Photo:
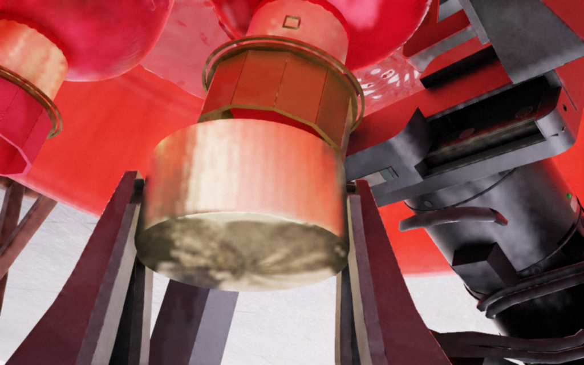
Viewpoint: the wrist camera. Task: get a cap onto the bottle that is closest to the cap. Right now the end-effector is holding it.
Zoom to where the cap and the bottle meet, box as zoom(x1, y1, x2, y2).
zoom(120, 0, 450, 330)
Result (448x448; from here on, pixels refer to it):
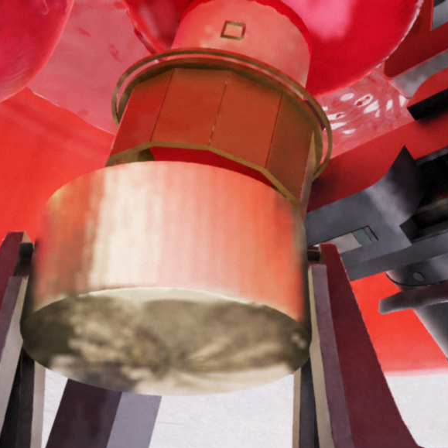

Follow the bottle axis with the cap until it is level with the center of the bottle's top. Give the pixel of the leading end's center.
(189, 180)

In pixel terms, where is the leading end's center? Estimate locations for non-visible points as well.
(174, 236)

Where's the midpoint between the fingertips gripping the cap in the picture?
(172, 253)

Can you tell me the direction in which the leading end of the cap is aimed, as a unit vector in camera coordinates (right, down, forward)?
[0.01, -0.87, 0.49]

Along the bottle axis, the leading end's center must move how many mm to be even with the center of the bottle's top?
12.7 mm

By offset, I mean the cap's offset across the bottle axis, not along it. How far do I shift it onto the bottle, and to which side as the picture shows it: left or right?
3.3 mm to the right

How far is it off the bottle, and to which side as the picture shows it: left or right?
3.3 mm to the left

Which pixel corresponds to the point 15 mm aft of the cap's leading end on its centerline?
(170, 312)

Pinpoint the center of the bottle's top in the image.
(199, 208)

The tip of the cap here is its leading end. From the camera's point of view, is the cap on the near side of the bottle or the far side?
The near side.

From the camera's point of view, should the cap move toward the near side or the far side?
Toward the far side.

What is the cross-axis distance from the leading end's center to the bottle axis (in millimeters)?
9.5
